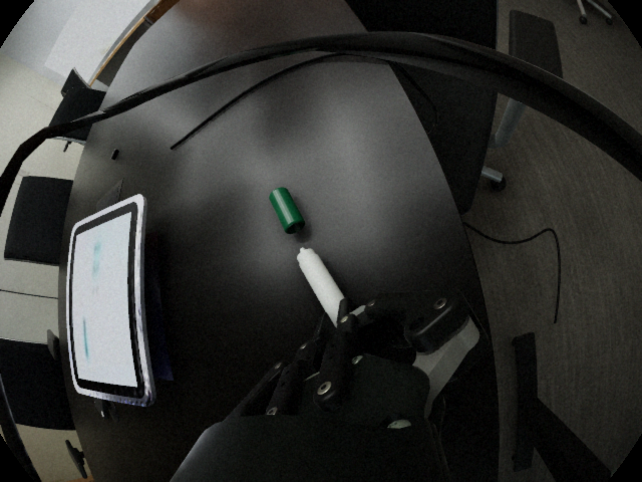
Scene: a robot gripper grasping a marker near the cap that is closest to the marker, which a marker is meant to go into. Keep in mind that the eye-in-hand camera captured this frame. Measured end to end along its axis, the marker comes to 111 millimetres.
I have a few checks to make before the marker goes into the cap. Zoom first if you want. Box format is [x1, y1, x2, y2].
[250, 200, 360, 310]
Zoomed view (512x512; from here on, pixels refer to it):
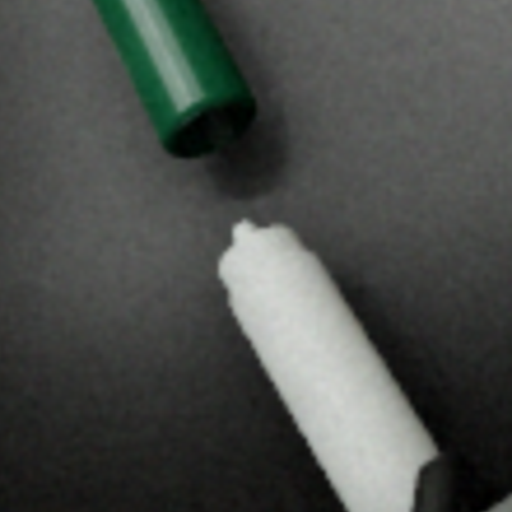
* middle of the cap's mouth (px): (213, 131)
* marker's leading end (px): (239, 224)
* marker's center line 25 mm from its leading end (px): (307, 338)
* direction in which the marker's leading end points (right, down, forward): [-0.48, -0.74, 0.48]
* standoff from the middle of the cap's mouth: 1.85 cm
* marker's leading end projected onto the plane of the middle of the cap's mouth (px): (196, 139)
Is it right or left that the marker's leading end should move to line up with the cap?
right
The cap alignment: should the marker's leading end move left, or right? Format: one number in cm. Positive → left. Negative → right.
-0.33
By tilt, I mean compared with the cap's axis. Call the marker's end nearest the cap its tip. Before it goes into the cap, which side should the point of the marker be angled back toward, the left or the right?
It should be angled back toward the right.
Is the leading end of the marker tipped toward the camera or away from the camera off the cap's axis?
away
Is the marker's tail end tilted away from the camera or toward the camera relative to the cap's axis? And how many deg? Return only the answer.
7 degrees toward
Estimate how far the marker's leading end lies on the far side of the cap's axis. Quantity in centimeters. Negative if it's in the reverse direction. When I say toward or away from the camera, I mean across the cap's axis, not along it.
0.01
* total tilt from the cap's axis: 8 degrees
